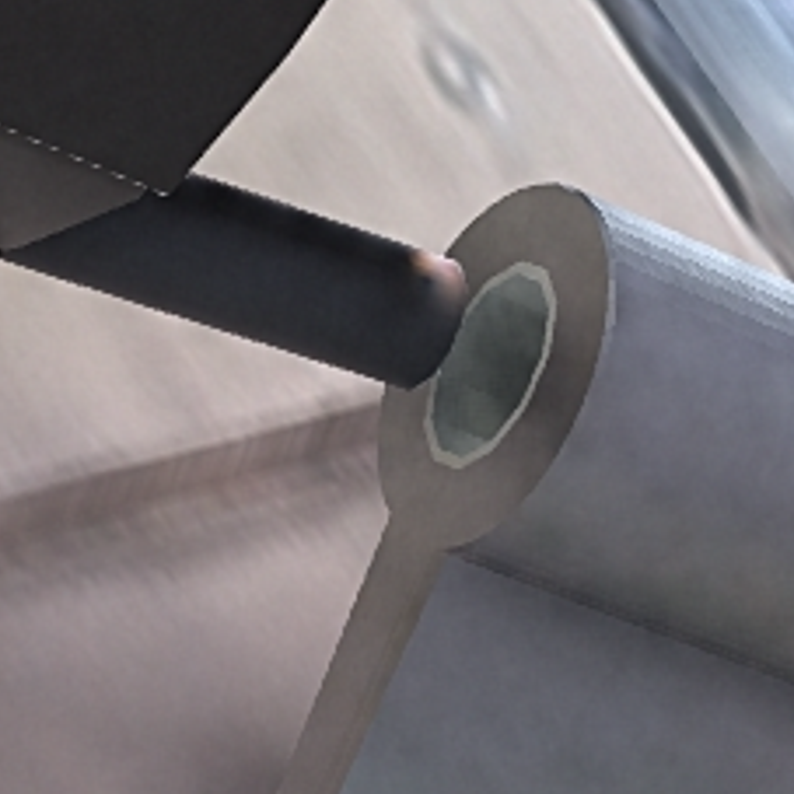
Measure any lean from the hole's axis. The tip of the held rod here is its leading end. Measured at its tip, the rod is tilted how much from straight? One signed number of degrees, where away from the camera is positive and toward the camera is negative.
-4°
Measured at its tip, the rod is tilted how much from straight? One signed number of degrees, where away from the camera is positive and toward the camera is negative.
-4°
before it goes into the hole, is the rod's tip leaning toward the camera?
yes
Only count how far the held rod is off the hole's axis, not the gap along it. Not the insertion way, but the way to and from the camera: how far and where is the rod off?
5.8 mm too far from the camera
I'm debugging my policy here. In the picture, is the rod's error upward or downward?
Upward
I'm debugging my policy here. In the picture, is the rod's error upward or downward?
Upward
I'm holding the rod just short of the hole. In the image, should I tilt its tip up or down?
Down
